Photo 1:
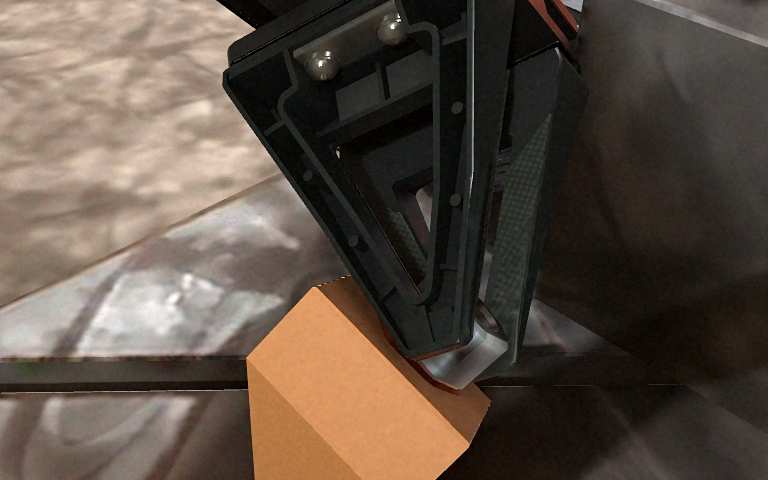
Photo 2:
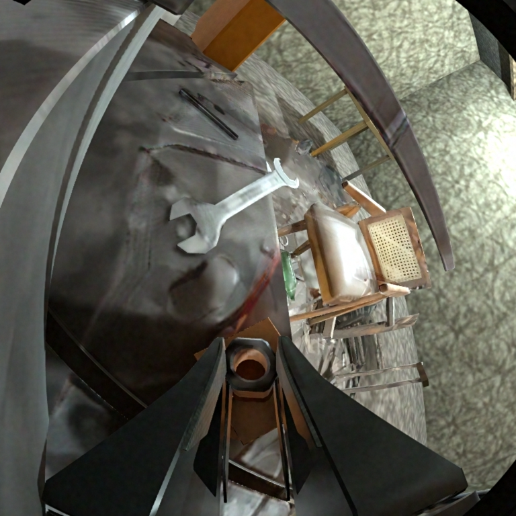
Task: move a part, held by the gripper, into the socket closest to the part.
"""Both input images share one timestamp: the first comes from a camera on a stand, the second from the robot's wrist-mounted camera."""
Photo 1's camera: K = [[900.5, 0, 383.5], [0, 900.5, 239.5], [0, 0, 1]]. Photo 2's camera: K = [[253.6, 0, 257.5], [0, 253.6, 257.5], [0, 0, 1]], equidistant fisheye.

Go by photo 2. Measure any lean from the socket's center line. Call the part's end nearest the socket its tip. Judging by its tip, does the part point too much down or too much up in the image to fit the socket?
down
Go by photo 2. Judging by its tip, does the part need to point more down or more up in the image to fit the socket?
up
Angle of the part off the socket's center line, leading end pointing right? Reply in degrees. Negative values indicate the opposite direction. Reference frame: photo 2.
0
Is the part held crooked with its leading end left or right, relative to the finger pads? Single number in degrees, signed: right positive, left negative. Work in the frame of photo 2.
0
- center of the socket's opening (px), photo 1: [418, 354]
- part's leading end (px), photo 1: [423, 351]
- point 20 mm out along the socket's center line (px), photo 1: [481, 291]
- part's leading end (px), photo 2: [250, 374]
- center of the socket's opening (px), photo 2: [251, 375]
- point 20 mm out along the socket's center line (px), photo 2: [250, 364]
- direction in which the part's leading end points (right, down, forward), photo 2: [-0.01, 0.66, 0.75]
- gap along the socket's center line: 0.0012 m
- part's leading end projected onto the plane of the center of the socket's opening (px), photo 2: [250, 374]
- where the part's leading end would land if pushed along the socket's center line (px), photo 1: [419, 355]
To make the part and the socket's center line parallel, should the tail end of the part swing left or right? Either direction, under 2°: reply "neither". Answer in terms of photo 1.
left
